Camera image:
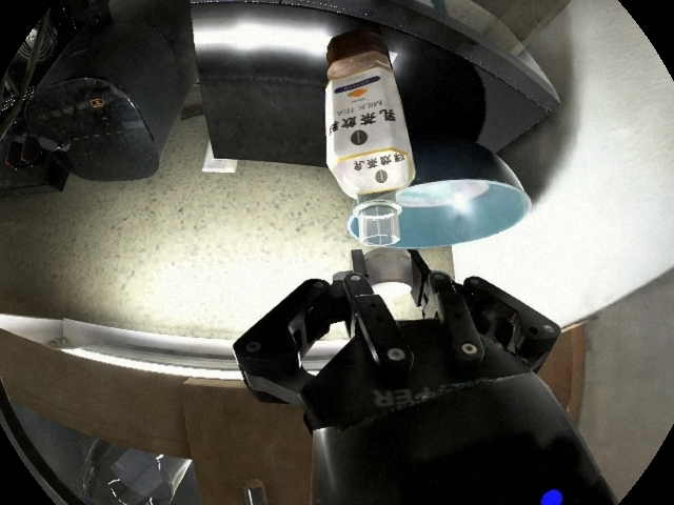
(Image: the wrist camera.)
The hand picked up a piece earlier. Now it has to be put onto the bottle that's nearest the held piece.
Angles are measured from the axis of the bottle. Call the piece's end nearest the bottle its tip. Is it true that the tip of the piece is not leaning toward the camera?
Yes
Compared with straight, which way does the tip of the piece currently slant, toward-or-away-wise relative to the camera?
Away from the camera
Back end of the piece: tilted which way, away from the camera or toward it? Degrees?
Toward the camera, 12°
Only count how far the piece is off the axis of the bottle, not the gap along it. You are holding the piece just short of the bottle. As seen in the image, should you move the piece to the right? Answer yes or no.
No
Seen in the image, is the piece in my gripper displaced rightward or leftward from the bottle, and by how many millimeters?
Rightward, 3.3 mm
